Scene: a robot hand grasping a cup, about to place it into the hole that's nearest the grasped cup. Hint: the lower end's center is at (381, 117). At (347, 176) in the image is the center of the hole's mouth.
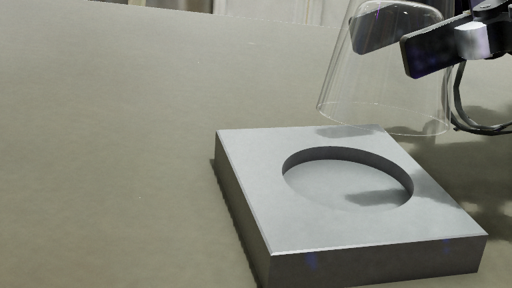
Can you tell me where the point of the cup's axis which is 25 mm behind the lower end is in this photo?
(389, 74)
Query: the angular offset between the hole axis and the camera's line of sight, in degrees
61
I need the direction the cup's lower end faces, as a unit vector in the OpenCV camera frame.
[-0.11, 0.95, 0.28]
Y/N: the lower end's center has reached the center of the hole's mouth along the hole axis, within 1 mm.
No
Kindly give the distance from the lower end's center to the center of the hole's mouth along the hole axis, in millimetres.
38
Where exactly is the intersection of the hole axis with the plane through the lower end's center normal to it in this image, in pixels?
(357, 117)
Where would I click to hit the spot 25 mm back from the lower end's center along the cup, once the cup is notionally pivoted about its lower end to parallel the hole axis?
(389, 76)
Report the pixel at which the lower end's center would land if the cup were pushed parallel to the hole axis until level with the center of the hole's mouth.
(370, 175)
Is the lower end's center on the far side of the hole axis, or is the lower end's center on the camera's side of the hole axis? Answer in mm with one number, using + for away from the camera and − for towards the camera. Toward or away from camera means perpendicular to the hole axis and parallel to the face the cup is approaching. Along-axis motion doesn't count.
6
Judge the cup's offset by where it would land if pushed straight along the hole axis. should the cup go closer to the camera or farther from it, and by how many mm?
closer to the camera, 6 mm
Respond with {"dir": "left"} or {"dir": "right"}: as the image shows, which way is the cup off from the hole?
{"dir": "right"}
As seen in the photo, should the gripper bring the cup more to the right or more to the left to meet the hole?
It should bring it more to the left.
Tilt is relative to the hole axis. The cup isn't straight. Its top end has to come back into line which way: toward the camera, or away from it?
toward
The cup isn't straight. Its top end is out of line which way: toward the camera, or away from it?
away
